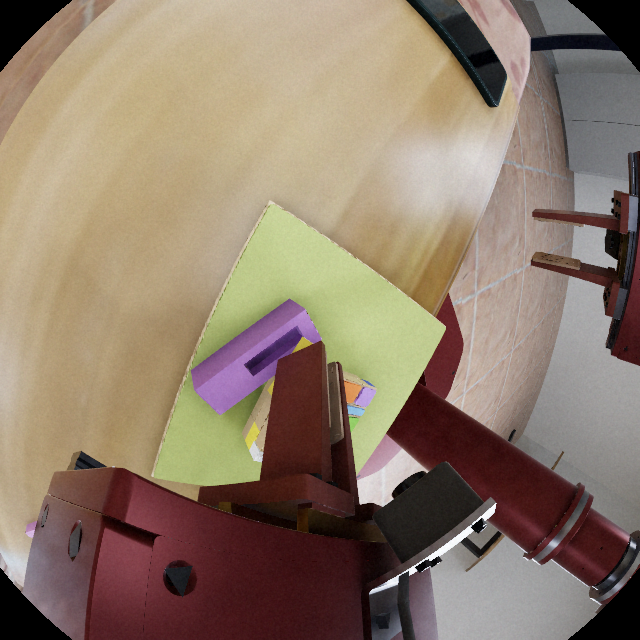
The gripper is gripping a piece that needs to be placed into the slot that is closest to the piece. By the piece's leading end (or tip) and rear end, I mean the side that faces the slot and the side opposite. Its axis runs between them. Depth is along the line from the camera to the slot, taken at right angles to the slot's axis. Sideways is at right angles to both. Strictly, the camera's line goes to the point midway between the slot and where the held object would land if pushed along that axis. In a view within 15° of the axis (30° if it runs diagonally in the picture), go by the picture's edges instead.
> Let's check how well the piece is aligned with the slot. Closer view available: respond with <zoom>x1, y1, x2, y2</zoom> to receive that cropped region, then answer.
<zoom>210, 300, 350, 440</zoom>
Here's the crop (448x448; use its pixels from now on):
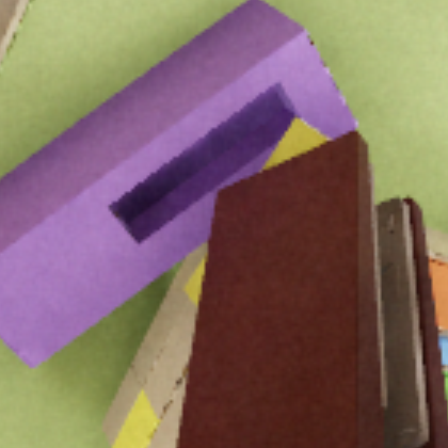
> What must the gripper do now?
Tilt the piece's rear end 3° to the left, pivoting on its leading end. Twist it 22° clockwise, as seen from its rear end. Shift the piece 0.9 mm to the left and 8.5 mm nearer to the camera. Then guide it straight in.
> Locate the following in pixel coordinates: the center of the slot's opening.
(207, 163)
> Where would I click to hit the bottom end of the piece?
(257, 214)
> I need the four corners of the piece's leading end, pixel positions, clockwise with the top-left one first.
(296, 117), (331, 139), (221, 305), (183, 289)
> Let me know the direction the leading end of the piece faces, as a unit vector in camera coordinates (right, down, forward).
[-0.51, -0.28, 0.81]
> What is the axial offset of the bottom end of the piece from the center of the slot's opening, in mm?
6.9 mm
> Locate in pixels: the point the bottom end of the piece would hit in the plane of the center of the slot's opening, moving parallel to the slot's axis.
(240, 194)
